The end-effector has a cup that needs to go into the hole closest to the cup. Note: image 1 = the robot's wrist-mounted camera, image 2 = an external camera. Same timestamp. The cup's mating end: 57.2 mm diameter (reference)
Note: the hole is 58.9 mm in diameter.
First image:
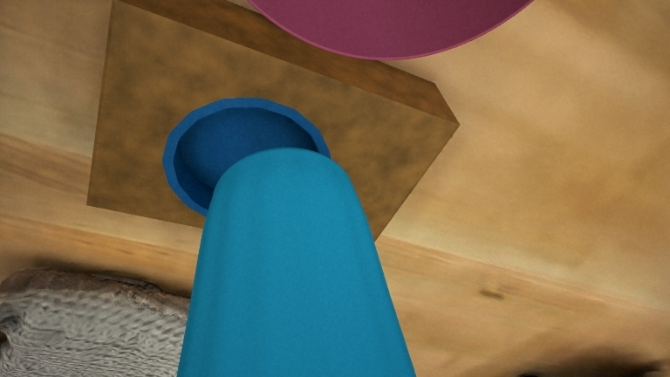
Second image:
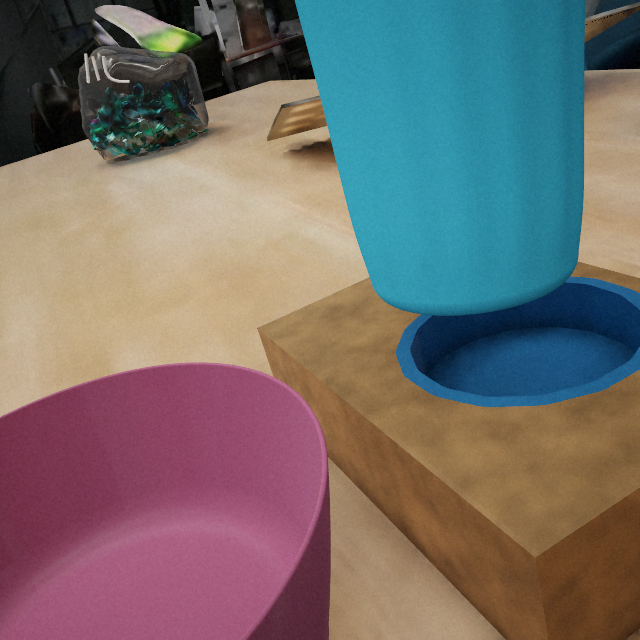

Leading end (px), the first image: (284, 192)
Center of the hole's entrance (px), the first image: (249, 169)
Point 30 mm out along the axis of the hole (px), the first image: (247, 222)
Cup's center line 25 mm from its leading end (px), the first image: (287, 244)
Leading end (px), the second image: (473, 282)
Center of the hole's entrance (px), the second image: (521, 331)
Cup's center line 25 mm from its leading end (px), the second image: (461, 191)
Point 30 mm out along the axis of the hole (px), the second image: (506, 226)
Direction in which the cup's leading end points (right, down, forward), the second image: [0.20, 0.92, 0.35]
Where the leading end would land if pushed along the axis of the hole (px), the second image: (479, 321)
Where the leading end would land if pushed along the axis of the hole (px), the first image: (283, 172)
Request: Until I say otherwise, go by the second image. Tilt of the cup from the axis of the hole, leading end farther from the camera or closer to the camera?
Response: Closer
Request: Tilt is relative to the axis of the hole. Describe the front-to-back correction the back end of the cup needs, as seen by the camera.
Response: Leaning toward the camera
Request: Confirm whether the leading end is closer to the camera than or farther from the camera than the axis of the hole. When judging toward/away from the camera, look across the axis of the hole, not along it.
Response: Farther
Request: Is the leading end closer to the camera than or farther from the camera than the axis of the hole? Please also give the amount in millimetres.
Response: 9.1 mm farther
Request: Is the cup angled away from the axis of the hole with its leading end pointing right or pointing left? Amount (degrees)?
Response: 2° left
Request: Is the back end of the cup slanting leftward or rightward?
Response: It slants rightward.
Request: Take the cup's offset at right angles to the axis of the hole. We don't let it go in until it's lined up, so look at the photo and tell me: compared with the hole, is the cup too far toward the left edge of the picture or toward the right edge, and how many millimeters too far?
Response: Toward the left edge, 10.4 mm
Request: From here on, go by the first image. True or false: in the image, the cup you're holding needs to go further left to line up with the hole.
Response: True
